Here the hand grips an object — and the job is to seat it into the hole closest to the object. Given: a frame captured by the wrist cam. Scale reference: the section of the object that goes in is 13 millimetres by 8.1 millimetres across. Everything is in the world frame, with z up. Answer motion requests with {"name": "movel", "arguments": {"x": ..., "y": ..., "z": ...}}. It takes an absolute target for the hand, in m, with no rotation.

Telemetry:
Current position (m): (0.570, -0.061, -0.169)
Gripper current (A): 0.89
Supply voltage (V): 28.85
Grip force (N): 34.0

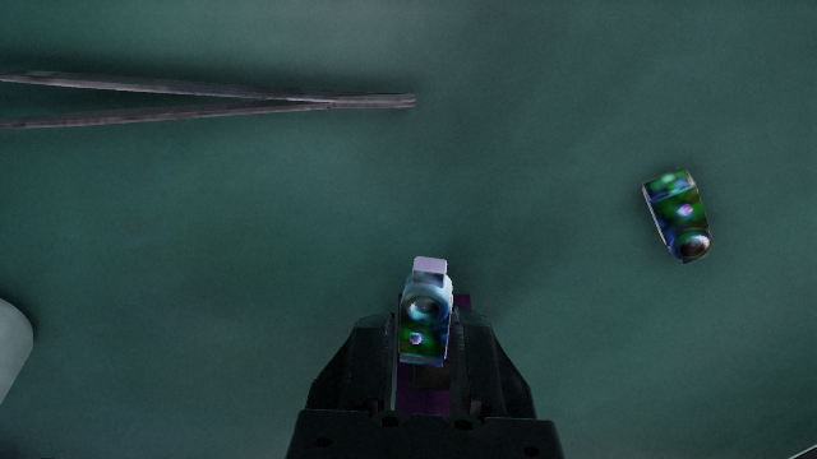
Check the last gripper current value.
0.89 A
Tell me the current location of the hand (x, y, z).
(0.570, -0.061, -0.169)
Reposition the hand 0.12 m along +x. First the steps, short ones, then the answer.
Now at (0.570, -0.061, -0.169)
Move by (0.120, 0.000, 0.000)
x: 0.570 + 0.120 = 0.690
y: -0.061 + 0.000 = -0.061
z: -0.169 + 0.000 = -0.169
Final answer: {"name": "movel", "arguments": {"x": 0.690, "y": -0.061, "z": -0.169}}
